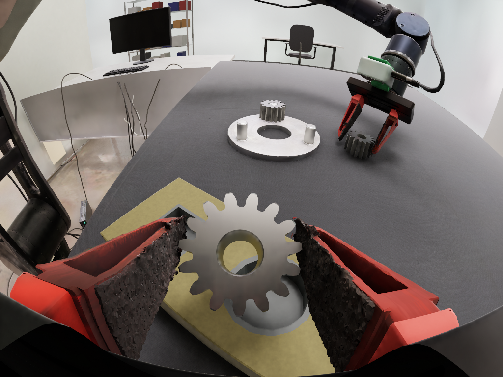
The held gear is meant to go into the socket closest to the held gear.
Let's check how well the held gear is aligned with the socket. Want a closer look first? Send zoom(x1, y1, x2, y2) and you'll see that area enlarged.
zoom(130, 150, 350, 370)
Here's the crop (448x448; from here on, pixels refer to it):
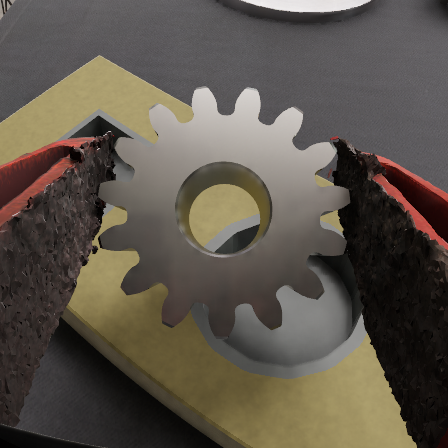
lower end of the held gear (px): [224, 218]
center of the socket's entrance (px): [284, 288]
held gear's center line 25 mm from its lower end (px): [223, 209]
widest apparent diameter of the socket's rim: 162 px
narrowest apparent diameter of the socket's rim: 143 px
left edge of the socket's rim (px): [202, 279]
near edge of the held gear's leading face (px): [208, 316]
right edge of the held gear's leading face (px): [323, 229]
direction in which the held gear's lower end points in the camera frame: [-0.04, 0.35, 0.94]
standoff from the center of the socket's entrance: 36.4 mm
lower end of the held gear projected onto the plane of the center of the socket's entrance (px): [224, 290]
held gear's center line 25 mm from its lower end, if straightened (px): [224, 139]
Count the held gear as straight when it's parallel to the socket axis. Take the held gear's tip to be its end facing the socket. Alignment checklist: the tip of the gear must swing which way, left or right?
right
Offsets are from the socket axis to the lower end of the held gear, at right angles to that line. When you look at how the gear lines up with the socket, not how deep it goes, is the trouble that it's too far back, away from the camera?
No
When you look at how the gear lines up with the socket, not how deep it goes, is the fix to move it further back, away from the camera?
Yes
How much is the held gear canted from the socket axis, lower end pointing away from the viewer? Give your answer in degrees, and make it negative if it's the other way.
29
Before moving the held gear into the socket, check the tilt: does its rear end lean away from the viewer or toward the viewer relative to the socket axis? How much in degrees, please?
toward, 29°
